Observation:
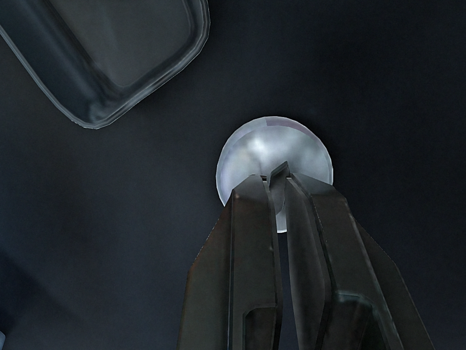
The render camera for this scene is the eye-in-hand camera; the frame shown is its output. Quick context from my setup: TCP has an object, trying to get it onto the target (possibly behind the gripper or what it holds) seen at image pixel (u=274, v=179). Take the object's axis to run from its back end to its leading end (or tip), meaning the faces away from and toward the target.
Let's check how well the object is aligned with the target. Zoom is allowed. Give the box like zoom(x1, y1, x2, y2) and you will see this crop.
zoom(140, 100, 370, 330)
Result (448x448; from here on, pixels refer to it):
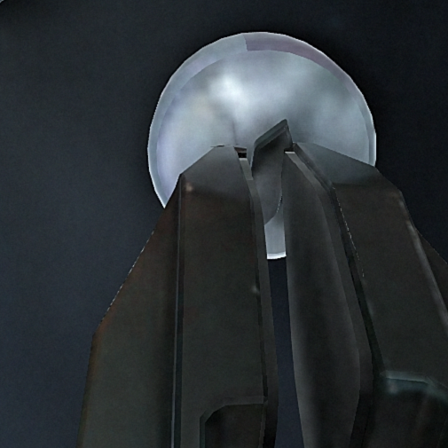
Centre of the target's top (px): (262, 155)
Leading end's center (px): (267, 173)
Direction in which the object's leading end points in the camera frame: [0.02, -0.52, 0.85]
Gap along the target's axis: 0.78 cm
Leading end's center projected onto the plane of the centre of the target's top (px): (263, 159)
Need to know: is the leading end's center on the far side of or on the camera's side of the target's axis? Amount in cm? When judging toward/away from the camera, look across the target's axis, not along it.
Far side, 0.06 cm
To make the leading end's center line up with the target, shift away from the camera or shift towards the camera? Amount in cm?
Towards, 0.06 cm
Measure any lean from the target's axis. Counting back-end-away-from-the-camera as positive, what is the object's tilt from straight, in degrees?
16 degrees
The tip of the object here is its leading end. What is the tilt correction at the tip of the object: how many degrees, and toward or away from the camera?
16° away from the camera
